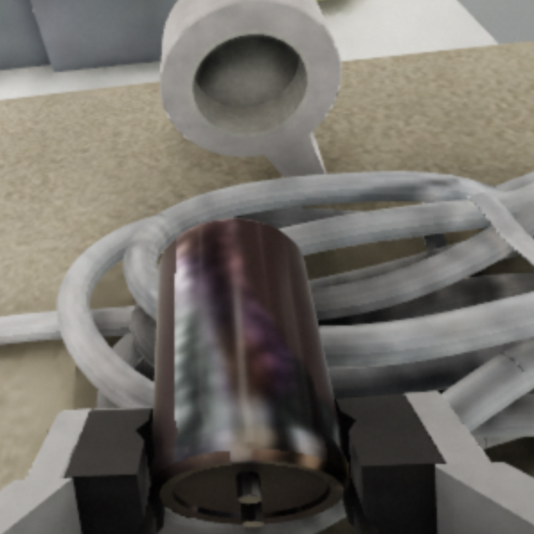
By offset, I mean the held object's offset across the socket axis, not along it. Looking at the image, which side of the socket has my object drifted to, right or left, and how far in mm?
Left, 9 mm
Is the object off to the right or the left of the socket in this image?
The left
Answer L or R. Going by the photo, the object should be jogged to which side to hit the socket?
R
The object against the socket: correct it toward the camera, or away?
toward the camera
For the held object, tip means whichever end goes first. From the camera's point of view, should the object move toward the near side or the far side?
Toward the near side.
